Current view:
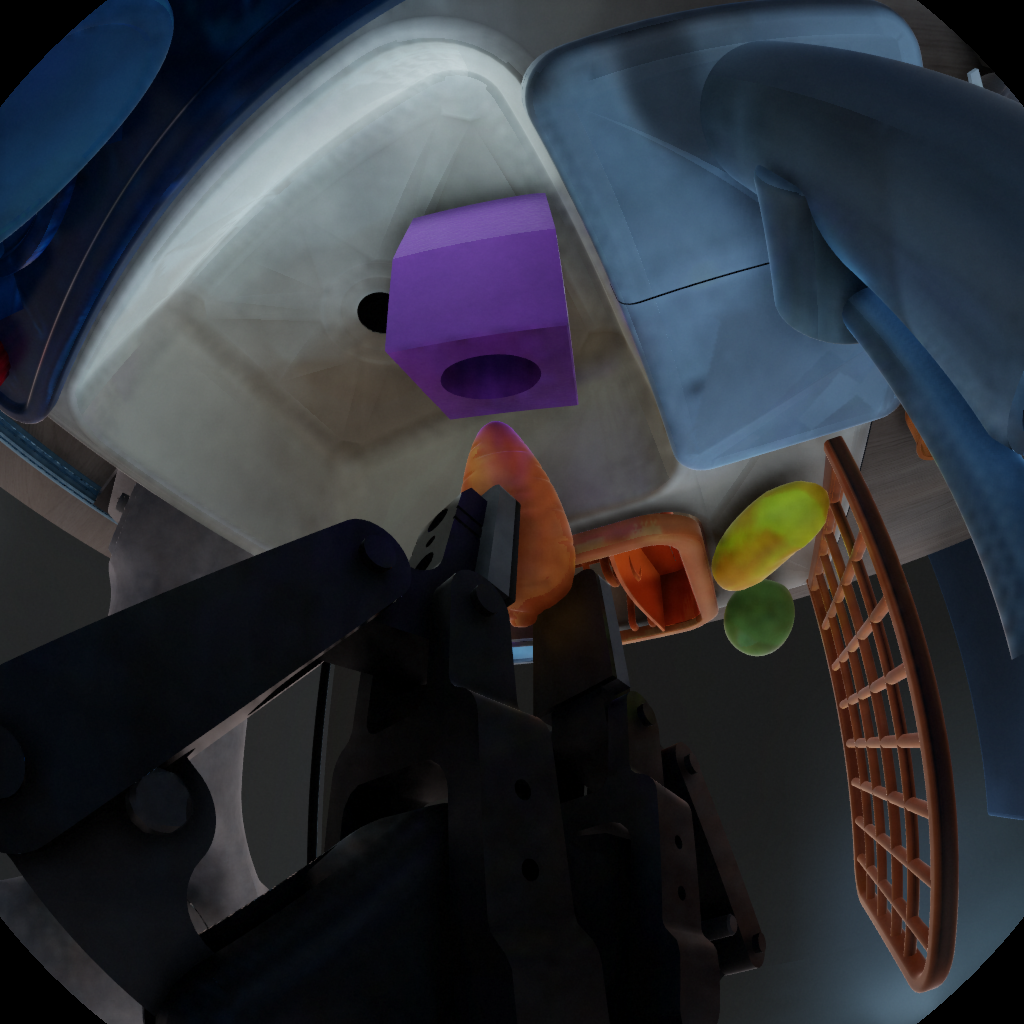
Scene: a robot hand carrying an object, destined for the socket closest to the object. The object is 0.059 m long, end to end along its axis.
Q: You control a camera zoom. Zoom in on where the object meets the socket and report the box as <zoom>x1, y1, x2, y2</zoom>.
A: <zoom>260, 330, 660, 730</zoom>
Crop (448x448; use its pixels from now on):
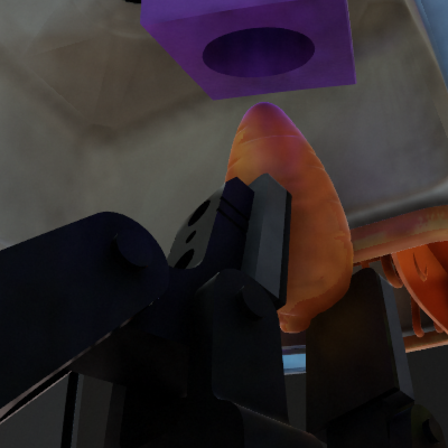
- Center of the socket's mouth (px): (258, 54)
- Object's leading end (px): (263, 105)
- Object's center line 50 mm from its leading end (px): (293, 294)
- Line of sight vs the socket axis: 64°
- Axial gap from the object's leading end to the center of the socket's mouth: 6.4 mm
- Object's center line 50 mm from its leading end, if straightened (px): (272, 297)
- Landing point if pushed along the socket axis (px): (262, 82)

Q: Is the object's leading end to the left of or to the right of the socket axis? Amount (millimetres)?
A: Right, 0.6 mm

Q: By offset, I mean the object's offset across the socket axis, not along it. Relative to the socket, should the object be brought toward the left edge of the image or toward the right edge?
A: It should be brought toward the left edge.

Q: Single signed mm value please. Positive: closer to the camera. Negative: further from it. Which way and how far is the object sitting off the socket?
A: -17.6

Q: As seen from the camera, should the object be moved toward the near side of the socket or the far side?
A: near

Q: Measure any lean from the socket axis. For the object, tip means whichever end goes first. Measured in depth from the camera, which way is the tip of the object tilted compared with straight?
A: Away from the camera

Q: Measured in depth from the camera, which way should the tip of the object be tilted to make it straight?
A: Toward the camera

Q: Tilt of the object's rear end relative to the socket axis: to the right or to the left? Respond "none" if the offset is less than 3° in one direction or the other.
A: Right

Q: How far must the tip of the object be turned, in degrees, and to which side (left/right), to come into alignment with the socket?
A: 6 degrees, right
